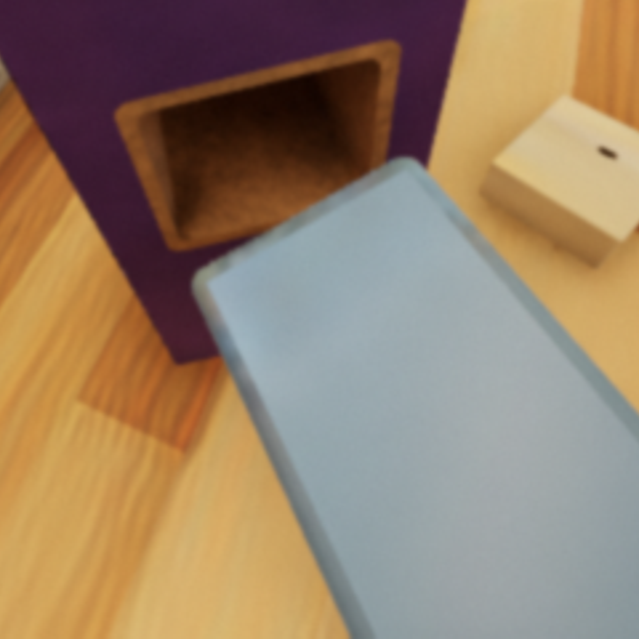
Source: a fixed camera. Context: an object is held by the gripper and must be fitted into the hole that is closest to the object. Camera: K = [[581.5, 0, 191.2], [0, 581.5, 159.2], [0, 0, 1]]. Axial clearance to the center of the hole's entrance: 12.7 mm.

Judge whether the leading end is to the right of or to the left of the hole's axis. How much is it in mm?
Right, 2.2 mm
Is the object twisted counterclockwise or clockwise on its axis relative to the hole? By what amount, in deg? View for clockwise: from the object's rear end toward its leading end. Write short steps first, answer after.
Across its leading end, its midline runs from [217, 309] to [409, 200]
Matched to the hole, that would run from [213, 302] to [408, 210]
So it's rolled about 10° counterclockwise
Answer: Counterclockwise, 10 deg
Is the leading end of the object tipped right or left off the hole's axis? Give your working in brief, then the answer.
Leading end at [312, 255]
30 mm back along its center line: [471, 506]
If it were straight, that would be at [403, 530]
The difference has a component of 74.1 px right
At about 10.75 px/mm, that's 74.1 / 10.75 = 6.9 mm
Its rear end leans asin(6.9 / 30) = 13° that way, so its leading end points left
Answer: Left
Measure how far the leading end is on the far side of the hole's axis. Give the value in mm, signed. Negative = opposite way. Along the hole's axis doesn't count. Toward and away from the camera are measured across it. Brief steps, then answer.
Leading end at [312, 255], hole at [266, 164]
Gap along the axis ≈ 12.7 mm
Pushed straight in, it lands at [287, 177]
Its miss has a component of 19.0 px to the far side
Scale that way ≈ 4.28 px/mm
Offset = 19.0 / 4.28 = 4.4 mm
Answer: 4.4
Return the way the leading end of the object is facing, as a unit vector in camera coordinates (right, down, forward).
[-0.39, -0.71, 0.59]
